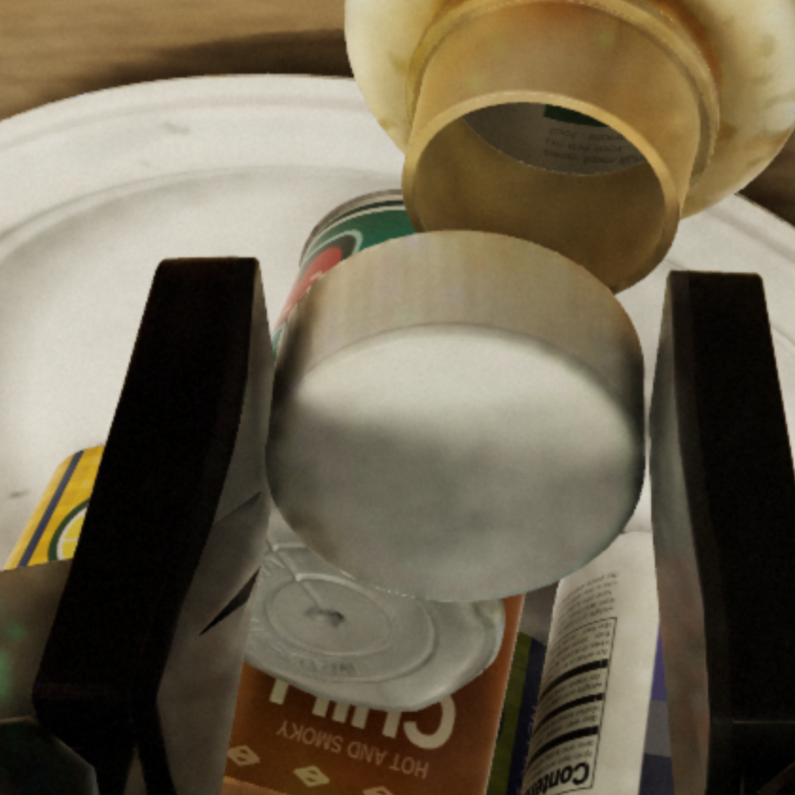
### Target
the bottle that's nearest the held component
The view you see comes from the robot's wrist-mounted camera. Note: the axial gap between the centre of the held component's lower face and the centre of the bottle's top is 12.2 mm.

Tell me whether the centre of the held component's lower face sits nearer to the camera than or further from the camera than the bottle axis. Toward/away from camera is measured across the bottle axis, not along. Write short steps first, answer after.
Leading end at (460, 372), bottle at (538, 204)
Gap along the axis ≈ 12.2 mm
Pushed straight on, it lands at (489, 264)
Its miss has a component of 69.9 px further from the camera
Scale that way ≈ 9.12 px/mm
Offset = 69.9 / 9.12 = 7.7 mm
Answer: Further
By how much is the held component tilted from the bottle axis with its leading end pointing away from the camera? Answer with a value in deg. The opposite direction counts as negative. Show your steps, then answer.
Leading end at (460, 372)
10 mm back along its center line: (456, 465)
If it were straight, that would be at (433, 474)
The difference has a component of 11.8 px nearer to the camera
At about 8.95 px/mm, that's 11.8 / 8.95 = 1.3 mm
Its tail end leans asin(1.3 / 10) = 7° that way, so its leading end points further from the camera
Answer: 7
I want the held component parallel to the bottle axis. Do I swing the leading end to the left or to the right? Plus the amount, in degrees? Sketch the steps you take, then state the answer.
Leading end at (460, 372)
10 mm back along its center line: (456, 465)
If it were straight, that would be at (433, 474)
The difference has a component of 20.0 px to the right
At about 14.06 px/mm, that's 20.0 / 14.06 = 1.4 mm
Its tail end leans asin(1.4 / 10) = 8° that way, so its leading end points to the left
Answer: 8° right
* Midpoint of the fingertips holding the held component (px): (463, 339)
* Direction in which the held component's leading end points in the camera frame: [0.00, -0.54, 0.84]
